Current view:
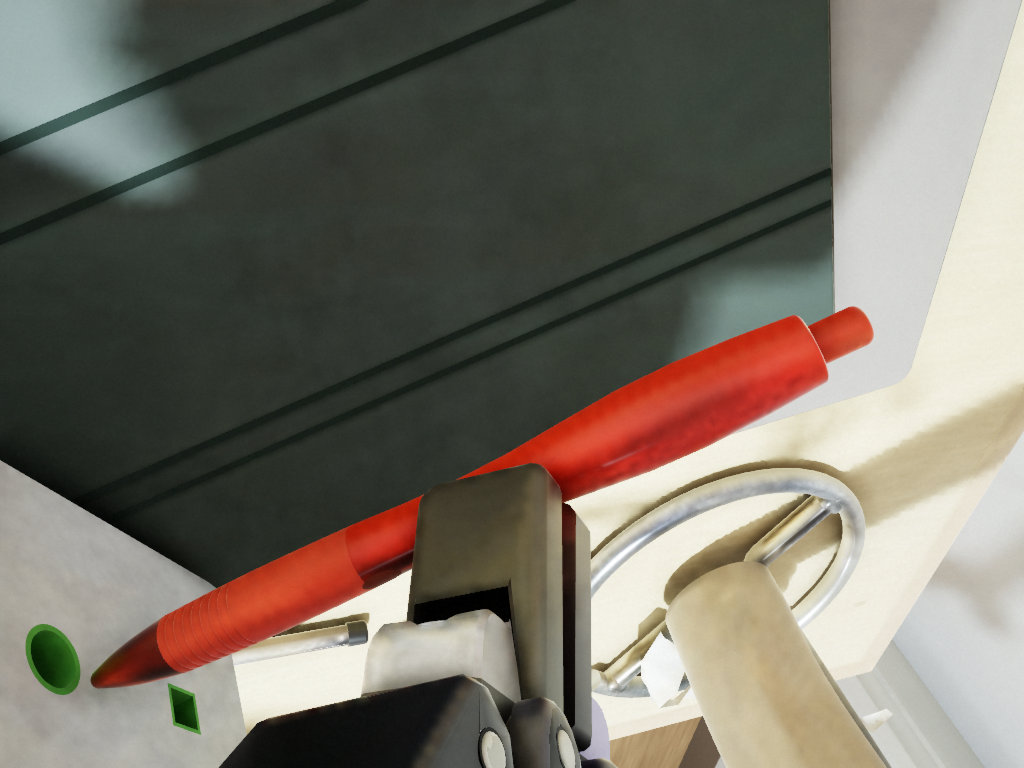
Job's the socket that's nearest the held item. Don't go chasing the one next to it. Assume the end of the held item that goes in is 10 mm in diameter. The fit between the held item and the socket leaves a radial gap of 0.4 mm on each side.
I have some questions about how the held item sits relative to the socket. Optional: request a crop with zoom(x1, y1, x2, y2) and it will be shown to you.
zoom(0, 458, 310, 768)
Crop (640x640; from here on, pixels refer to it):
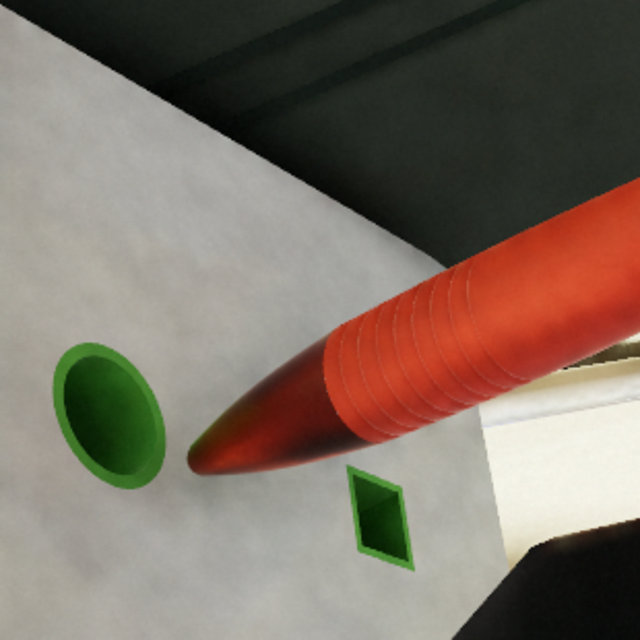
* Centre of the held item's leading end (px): [197, 460]
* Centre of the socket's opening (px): [111, 414]
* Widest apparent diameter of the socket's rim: 128 px
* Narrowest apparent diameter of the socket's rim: 81 px
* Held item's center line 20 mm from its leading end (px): [387, 372]
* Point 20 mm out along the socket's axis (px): [313, 304]
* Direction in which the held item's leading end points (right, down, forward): [-0.88, 0.43, 0.18]
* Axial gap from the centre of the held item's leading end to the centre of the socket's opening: 2.9 mm
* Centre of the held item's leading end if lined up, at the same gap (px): [139, 399]
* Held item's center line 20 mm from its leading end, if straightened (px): [397, 353]
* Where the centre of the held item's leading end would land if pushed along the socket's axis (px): [168, 476]

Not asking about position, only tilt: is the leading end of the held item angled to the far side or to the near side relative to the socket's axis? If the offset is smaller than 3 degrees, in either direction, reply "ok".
Far side

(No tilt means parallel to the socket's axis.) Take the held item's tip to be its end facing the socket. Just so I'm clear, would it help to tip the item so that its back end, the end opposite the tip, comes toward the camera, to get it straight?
No

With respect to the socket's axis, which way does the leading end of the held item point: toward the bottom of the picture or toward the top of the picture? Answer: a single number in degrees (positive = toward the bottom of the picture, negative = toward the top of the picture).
-3

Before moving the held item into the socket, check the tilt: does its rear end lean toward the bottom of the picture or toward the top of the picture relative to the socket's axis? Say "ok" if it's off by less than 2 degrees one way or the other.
Down

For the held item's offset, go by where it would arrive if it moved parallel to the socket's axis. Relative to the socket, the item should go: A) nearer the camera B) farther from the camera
A

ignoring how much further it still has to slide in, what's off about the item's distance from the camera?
it's too far
